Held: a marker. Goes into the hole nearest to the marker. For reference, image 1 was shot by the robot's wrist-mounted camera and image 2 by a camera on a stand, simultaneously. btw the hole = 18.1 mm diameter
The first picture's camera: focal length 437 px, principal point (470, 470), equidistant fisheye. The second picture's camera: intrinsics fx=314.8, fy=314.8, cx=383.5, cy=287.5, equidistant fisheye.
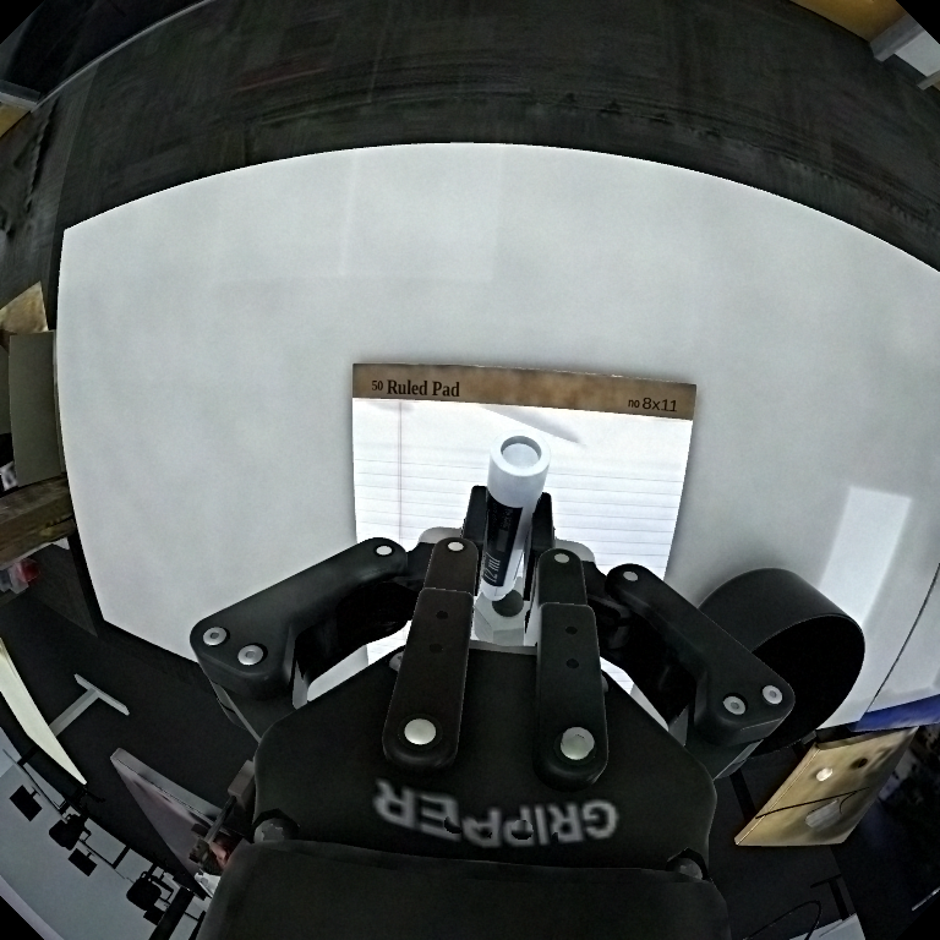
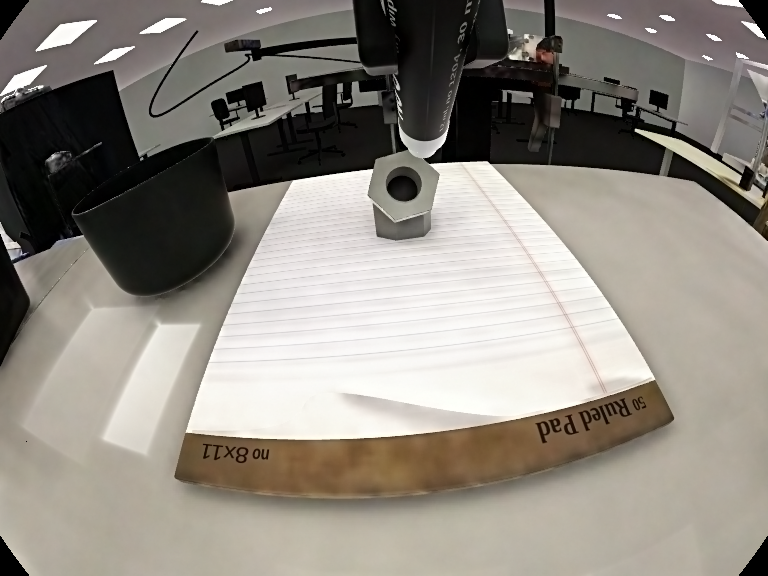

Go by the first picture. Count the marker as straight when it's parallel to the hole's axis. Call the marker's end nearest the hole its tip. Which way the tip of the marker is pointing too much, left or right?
It points too much to the left.
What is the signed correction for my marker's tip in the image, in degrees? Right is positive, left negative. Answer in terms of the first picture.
3°
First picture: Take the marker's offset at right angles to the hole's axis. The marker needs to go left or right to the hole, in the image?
Right
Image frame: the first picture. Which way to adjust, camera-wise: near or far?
Far.
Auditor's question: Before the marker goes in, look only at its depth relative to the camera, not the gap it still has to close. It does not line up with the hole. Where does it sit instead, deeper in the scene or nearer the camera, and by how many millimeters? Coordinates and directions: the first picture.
Nearer the camera, 11 mm
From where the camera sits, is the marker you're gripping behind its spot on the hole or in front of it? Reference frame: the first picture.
In front
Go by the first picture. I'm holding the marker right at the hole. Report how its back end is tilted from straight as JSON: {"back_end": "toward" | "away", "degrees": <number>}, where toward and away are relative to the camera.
{"back_end": "toward", "degrees": 6}
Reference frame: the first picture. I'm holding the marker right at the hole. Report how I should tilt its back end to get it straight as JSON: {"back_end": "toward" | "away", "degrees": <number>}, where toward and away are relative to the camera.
{"back_end": "away", "degrees": 6}
